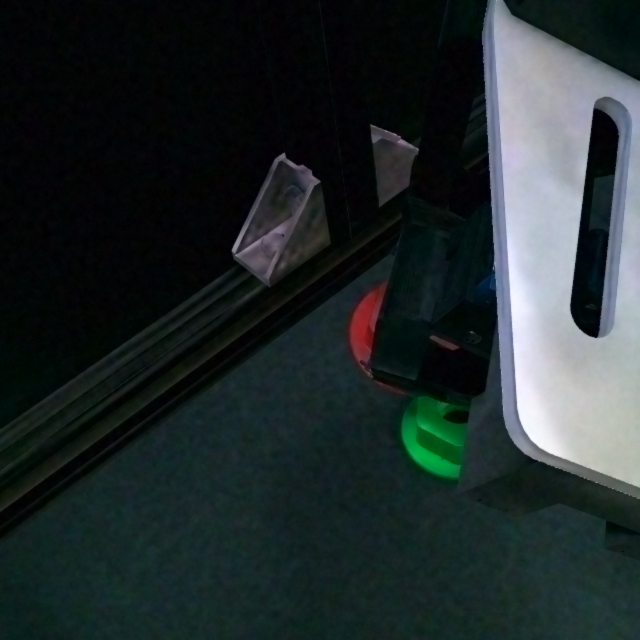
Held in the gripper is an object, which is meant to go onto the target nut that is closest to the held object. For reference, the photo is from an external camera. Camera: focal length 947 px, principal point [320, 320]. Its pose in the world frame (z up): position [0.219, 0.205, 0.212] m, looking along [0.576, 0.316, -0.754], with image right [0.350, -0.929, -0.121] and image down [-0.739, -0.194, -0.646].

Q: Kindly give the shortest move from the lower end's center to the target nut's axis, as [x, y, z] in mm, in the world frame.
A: [-2.2, -13.1, 0.0]
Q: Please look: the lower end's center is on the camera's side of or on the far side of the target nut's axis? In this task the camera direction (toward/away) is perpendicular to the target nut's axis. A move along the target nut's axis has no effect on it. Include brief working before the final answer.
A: Lower end at [413, 337], target nut at [459, 404]
Gap along the axis ≈ 23.1 mm
Pushed straight on, it lands at [416, 388]
Its miss has a component of 17.7 px away from the camera
Scale that way ≈ 2.87 px/mm
Offset = 17.7 / 2.87 = 6.2 mm
=> Far side
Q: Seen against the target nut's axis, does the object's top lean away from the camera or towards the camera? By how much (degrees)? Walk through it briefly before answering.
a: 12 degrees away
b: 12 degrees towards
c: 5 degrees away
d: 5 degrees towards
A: Lower end at [413, 337]
10 mm back along its center line: [417, 320]
If it were straight, that would be at [411, 313]
The difference has a component of 6.2 px towards the camera
At about 2.92 px/mm, that's 6.2 / 2.92 = 2.1 mm
Its top leans asin(2.1 / 10) = 12° that way, so its lower end points away from the camera
=> b
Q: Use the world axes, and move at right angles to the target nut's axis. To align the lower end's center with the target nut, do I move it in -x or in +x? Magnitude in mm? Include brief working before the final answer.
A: Move right ≈ 11.7 mm, along [0.31, -0.95, 0.00]
Move away from the camera ≈ -6.2 mm, along [0.95, 0.31, 0.00]
x: 11.7 × 0.31 + -6.2 × 0.95 = -2.3 mm
=> -x, 2.3 mm
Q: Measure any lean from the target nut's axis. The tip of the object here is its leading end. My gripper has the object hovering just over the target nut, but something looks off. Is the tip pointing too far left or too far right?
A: Too far left.
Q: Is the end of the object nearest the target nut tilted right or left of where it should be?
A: left
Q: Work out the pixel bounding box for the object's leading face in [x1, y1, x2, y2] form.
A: [349, 282, 476, 396]
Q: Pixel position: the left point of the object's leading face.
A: [349, 336]
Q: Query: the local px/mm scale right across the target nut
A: 3.6
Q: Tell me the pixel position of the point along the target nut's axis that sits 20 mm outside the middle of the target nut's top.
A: [458, 361]
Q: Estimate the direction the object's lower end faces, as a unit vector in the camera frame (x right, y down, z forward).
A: [-0.03, 0.47, 0.88]
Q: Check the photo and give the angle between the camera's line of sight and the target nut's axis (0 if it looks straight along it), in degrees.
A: 35 degrees
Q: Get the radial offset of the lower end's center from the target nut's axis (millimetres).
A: 13.3 mm
